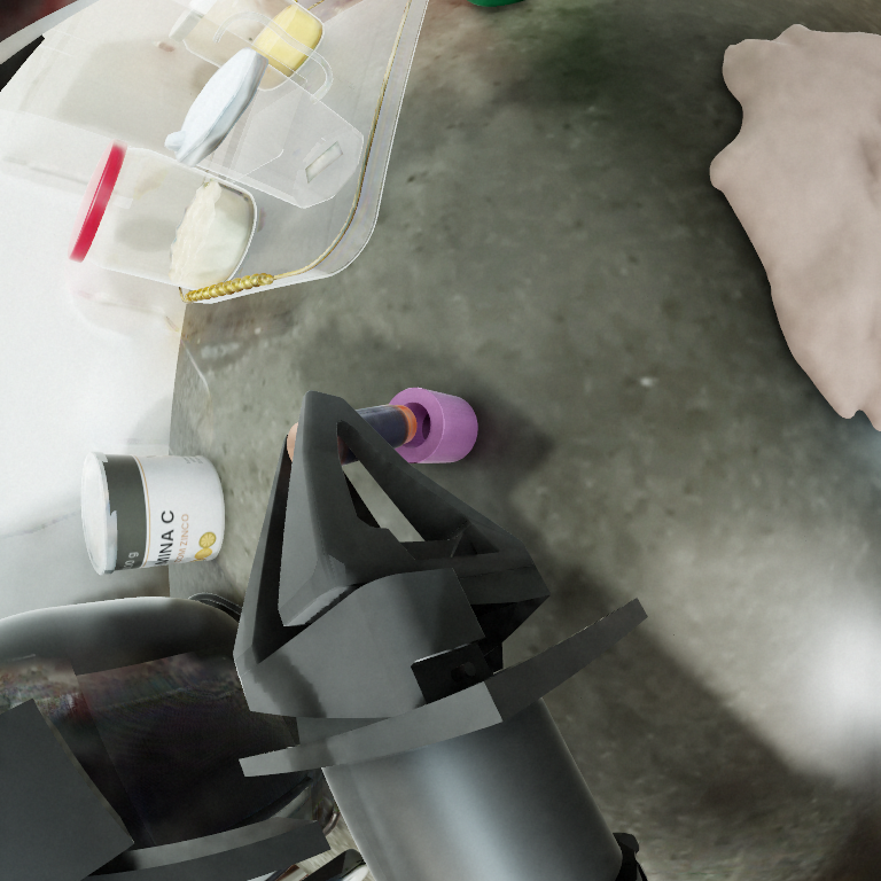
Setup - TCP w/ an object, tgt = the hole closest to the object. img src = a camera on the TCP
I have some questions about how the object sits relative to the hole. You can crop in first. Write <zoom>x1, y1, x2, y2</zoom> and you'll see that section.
<zoom>290, 340, 460, 510</zoom>
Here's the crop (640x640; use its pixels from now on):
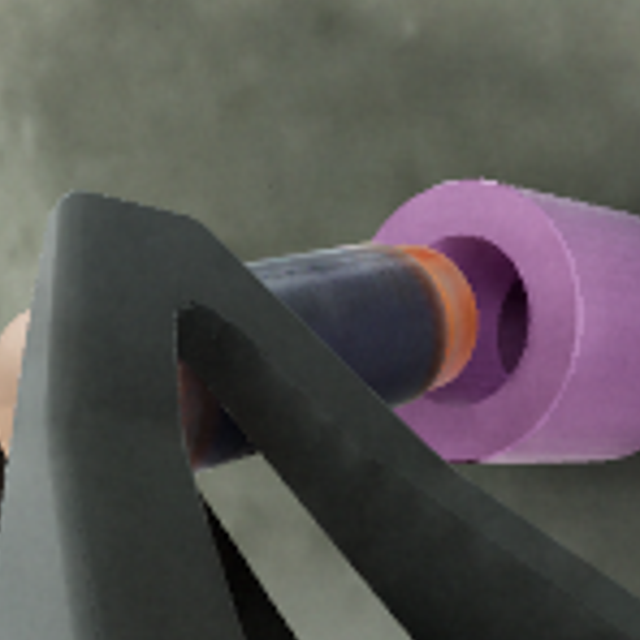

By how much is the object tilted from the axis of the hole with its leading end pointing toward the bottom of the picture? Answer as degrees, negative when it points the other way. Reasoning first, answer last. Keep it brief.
Leading end at (415, 316)
30 mm back along its center line: (251, 356)
If it were straight, that would be at (226, 298)
The difference has a component of 55.6 px toward the bottom of the picture
At about 10.38 px/mm, that's 55.6 / 10.38 = 5.4 mm
Its tail end leans asin(5.4 / 30) = 10° that way, so its leading end points toward the top of the picture
Answer: -10

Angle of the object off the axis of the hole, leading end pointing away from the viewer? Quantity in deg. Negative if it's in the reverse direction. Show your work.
Leading end at (415, 316)
30 mm back along its center line: (251, 356)
If it were straight, that would be at (226, 298)
The difference has a component of 26.1 px toward the viewer
At about 7.5 px/mm, that's 26.1 / 7.5 = 3.5 mm
Its tail end leans asin(3.5 / 30) = 7° that way, so its leading end points away from the viewer
Answer: 7

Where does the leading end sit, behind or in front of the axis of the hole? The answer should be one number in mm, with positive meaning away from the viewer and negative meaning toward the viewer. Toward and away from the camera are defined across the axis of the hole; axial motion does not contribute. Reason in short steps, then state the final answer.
Leading end at (415, 316), hole at (457, 320)
Gap along the axis ≈ 7.7 mm
Pushed straight in, it lands at (456, 321)
Its miss has a component of 1.0 px away from the viewer
Scale that way ≈ 7.05 px/mm
Offset = 1.0 / 7.05 = 0.1 mm
Answer: 0.1
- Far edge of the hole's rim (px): (389, 313)
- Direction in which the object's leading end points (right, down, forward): [0.44, -0.16, 0.88]
